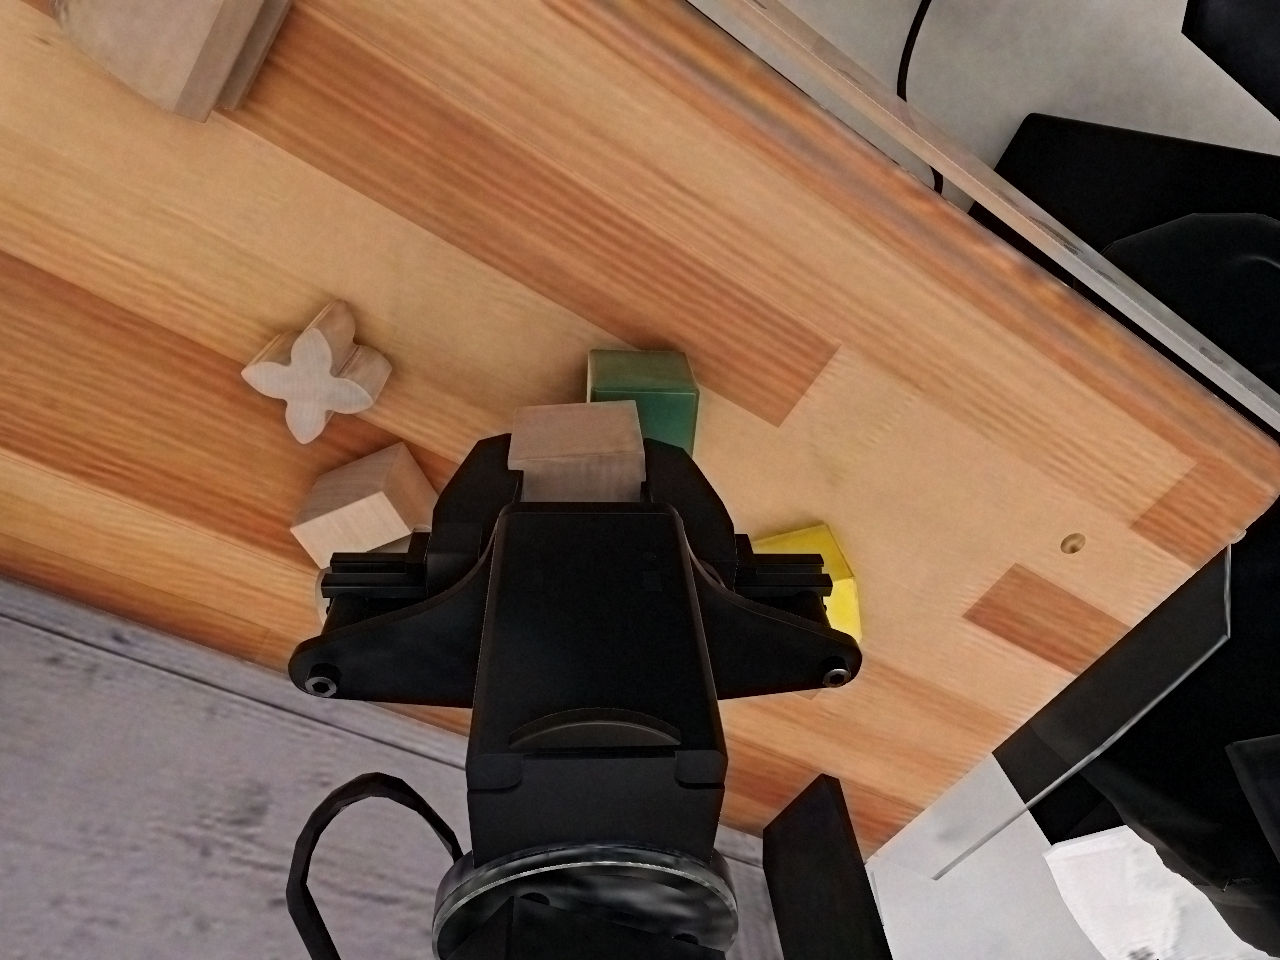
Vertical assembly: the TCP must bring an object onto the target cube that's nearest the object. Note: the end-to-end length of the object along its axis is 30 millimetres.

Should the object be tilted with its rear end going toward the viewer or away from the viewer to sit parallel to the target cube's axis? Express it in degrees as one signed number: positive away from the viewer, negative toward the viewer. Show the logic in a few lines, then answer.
If it were straight, the object would be seen about 28° from end-on
It's seen about 27° from end-on
Its rear end leans 28 - 27 = 1° toward the viewer, so its leading end points away from the viewer
=> +1

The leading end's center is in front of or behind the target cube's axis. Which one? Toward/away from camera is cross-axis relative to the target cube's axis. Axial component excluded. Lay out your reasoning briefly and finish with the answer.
Leading end at (579, 453), target cube at (642, 438)
Gap along the axis ≈ 7.4 mm
Pushed straight on, it lands at (579, 440)
Its miss has a component of 4.2 px toward the viewer
Scale that way ≈ 3.33 px/mm
Offset = 4.2 / 3.33 = 1.3 mm
=> in front

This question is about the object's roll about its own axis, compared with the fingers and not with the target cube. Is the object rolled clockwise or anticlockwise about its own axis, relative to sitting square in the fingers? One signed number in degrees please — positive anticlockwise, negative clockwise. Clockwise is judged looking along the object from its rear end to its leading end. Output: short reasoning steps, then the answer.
Across its leading end, its midline runs from (521, 457) to (637, 450)
Square in the fingers, that would run from (521, 452) to (637, 454)
So it's rolled about 5° anticlockwise
=> +5

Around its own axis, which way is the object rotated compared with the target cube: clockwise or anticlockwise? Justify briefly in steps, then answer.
Across its leading end, its midline runs from (521, 457) to (637, 450)
Matched to the target cube, that would run from (521, 452) to (637, 455)
So it's rolled about 6° anticlockwise
=> anticlockwise

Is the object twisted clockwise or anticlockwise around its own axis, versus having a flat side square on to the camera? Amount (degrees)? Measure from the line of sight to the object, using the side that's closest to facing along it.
anticlockwise, 3°
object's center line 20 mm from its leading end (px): (580, 492)
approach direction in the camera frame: [-0.08, -0.50, 0.86]
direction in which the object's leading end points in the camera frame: [-0.08, -0.48, 0.87]
